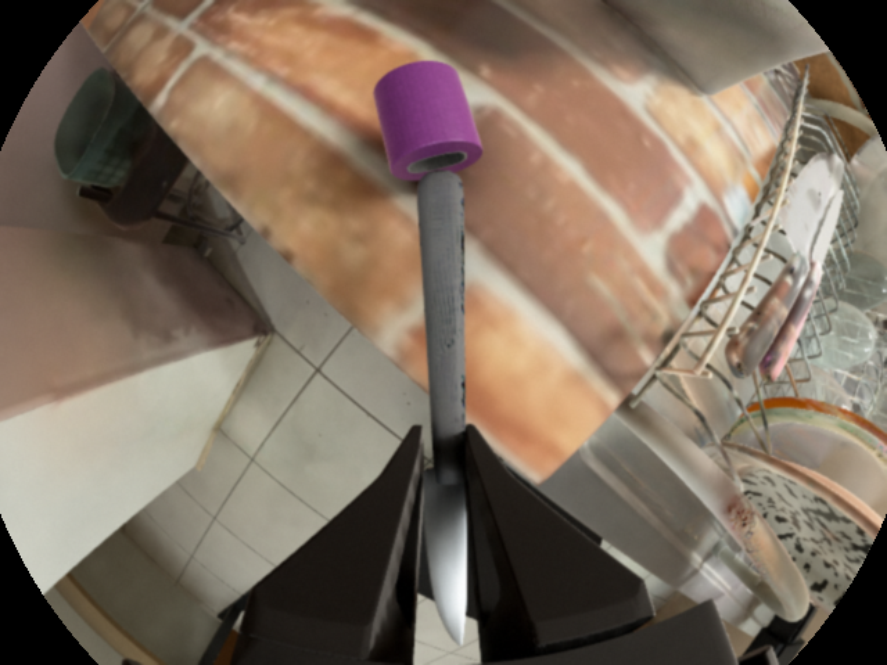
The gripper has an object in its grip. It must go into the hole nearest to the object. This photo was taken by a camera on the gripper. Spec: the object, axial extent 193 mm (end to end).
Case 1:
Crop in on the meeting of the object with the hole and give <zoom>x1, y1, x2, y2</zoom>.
<zoom>340, 90, 550, 300</zoom>
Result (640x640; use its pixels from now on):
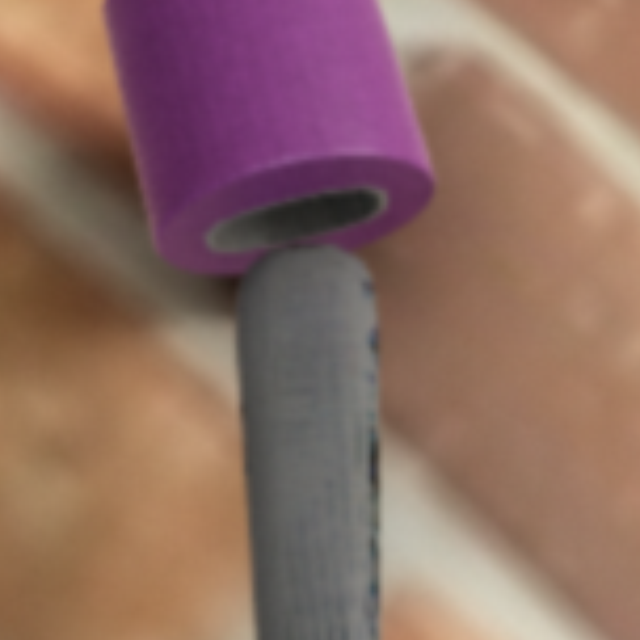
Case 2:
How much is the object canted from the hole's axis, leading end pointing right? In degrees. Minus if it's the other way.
11
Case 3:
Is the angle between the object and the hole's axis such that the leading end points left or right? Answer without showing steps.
right
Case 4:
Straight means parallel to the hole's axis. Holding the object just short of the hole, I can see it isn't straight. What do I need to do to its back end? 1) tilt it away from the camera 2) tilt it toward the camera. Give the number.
1
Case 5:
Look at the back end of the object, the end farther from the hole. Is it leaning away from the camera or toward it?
Toward it
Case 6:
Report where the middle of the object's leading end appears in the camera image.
(304, 251)
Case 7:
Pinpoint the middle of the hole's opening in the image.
(297, 220)
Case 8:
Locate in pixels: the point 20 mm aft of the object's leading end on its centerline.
(310, 420)
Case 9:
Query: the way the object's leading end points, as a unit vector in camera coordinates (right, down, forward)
[-0.03, -1.00, 0.00]
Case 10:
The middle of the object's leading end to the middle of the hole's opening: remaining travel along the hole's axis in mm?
4.1 mm
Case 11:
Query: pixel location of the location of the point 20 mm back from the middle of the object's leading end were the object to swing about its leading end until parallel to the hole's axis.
(347, 421)
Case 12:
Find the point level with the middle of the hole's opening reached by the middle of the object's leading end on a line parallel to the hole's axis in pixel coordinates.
(295, 219)
